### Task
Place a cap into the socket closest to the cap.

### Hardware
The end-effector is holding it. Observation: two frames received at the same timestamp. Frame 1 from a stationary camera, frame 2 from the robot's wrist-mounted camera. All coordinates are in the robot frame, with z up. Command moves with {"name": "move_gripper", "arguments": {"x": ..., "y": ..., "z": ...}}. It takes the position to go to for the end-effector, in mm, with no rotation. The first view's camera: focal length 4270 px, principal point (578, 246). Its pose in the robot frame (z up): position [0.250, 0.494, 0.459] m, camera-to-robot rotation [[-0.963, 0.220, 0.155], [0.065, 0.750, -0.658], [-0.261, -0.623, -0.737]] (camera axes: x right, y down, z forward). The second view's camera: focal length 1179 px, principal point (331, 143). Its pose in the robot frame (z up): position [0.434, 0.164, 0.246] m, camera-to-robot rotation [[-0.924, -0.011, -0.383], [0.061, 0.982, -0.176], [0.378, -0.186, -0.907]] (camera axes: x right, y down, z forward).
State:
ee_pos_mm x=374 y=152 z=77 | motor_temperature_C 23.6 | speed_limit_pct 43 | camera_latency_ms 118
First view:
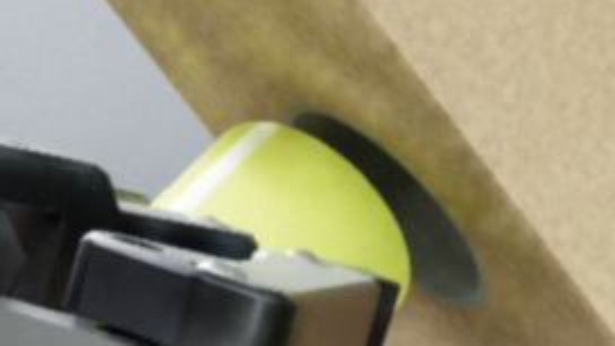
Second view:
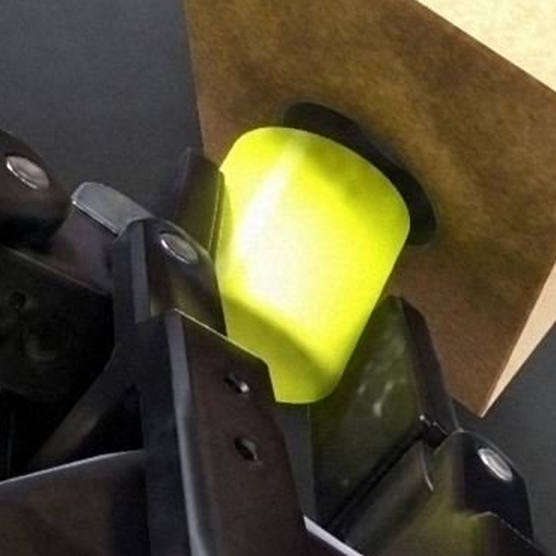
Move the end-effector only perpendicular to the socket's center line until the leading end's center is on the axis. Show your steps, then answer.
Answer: Now at x=374 y=152 z=77
Move by x=-2 y=3 z=-4
x: 374 - 2 = 372
y: 152 + 3 = 155
z: 77 - 4 = 73
Final answer: {"name": "move_gripper", "arguments": {"x": 372, "y": 155, "z": 73}}

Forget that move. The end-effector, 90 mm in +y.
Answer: {"name": "move_gripper", "arguments": {"x": 374, "y": 242, "z": 77}}
